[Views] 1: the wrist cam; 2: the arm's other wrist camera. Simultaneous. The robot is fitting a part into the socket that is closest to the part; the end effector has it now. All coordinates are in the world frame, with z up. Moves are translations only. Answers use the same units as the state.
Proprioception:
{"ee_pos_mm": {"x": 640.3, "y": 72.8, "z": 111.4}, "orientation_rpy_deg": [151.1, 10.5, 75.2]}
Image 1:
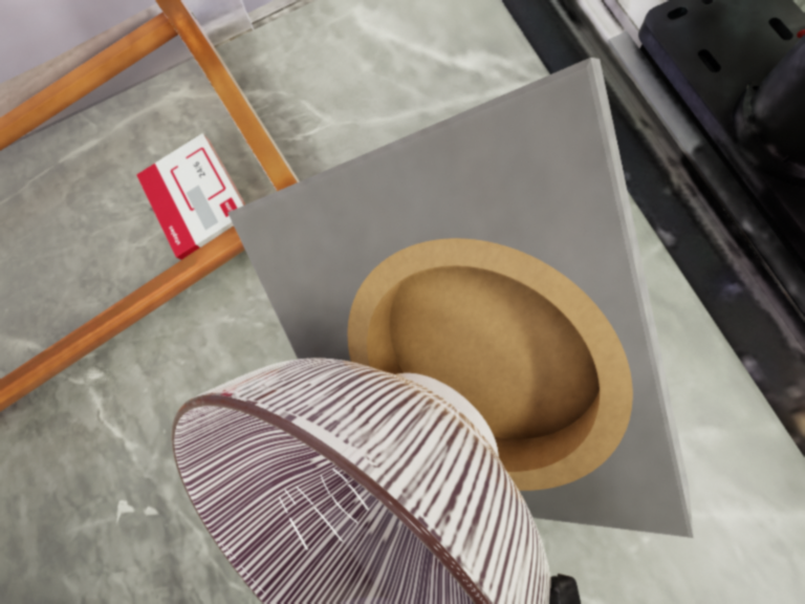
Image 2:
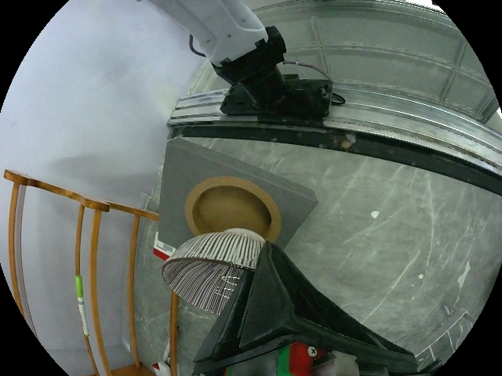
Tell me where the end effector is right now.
{"x": 640.3, "y": 72.8, "z": 111.4}
